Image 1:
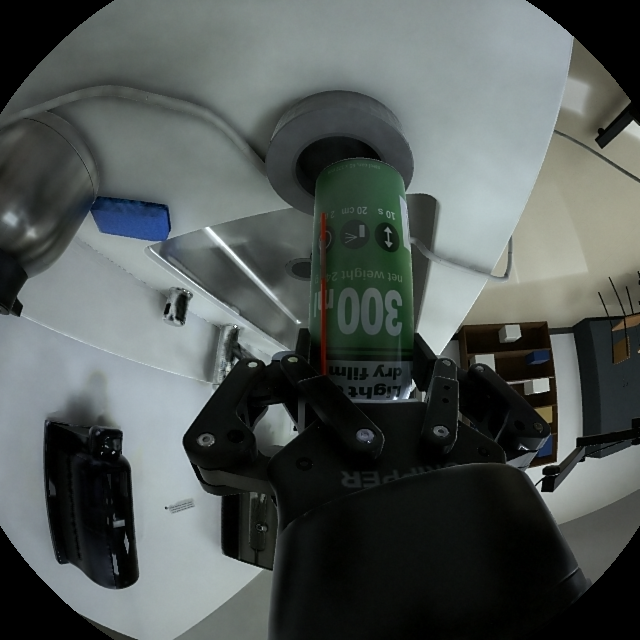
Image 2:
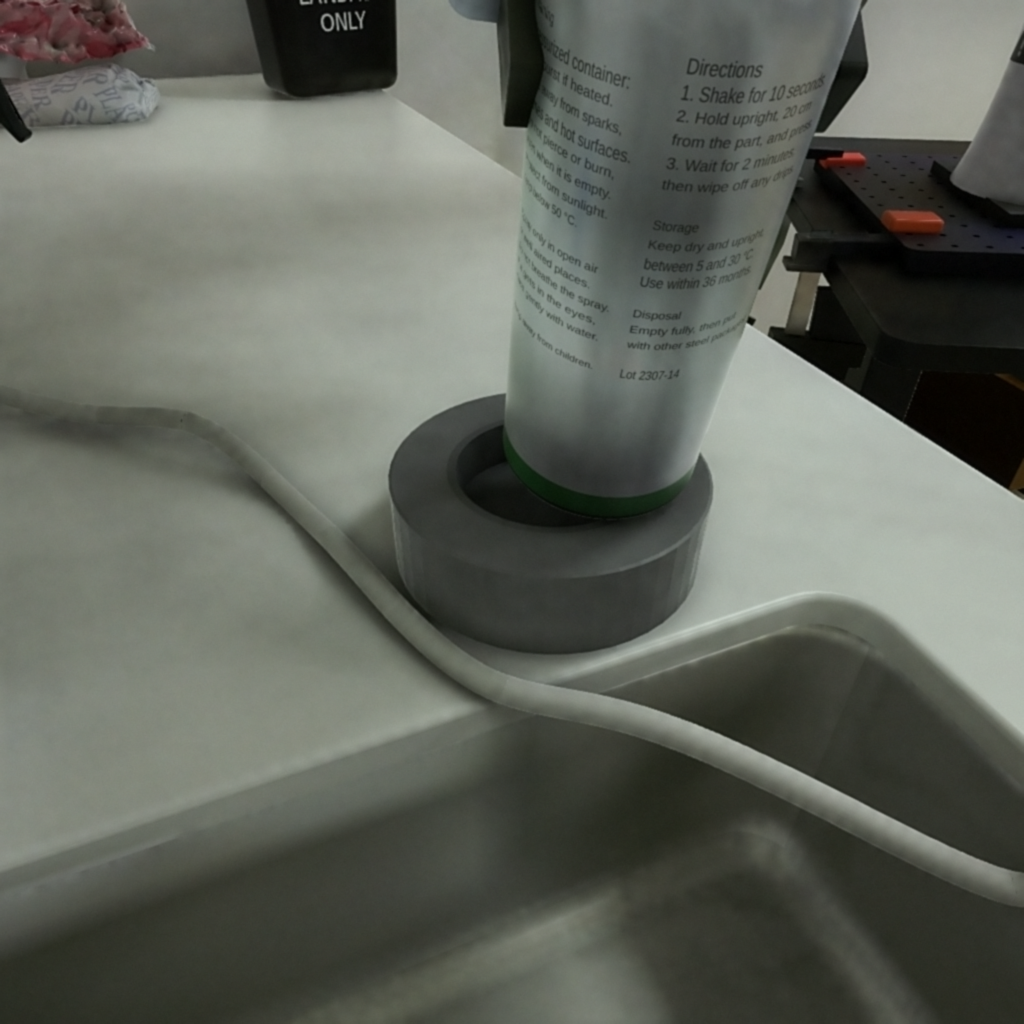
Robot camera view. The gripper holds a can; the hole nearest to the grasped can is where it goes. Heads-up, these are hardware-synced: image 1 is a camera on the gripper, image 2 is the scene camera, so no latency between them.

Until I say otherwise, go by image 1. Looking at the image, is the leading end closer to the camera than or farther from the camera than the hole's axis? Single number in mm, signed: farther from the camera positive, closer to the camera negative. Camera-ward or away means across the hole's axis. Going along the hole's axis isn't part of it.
4.8

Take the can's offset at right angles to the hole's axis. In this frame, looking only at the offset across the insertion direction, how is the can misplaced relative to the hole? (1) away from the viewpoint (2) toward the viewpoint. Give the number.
1

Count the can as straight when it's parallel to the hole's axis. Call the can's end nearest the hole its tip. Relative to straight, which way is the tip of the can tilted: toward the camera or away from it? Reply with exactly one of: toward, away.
toward

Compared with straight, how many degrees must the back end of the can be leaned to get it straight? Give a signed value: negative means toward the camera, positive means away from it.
-13°

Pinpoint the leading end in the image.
[359, 184]

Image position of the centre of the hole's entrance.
[339, 172]

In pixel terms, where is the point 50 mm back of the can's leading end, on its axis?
[361, 243]

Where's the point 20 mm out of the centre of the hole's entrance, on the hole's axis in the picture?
[338, 189]

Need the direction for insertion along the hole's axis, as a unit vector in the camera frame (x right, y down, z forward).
[0.06, -0.94, 0.35]

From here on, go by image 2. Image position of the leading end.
[597, 449]

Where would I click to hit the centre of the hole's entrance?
[550, 467]

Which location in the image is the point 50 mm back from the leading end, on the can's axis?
[622, 332]

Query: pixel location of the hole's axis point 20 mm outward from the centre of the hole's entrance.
[552, 418]

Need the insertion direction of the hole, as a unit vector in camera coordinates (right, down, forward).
[-0.01, 0.79, 0.61]

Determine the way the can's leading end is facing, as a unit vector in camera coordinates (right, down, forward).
[-0.06, 0.63, 0.77]

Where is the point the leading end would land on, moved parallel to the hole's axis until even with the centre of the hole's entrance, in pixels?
[595, 470]

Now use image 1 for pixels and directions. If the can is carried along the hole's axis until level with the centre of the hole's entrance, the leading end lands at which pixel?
[359, 177]
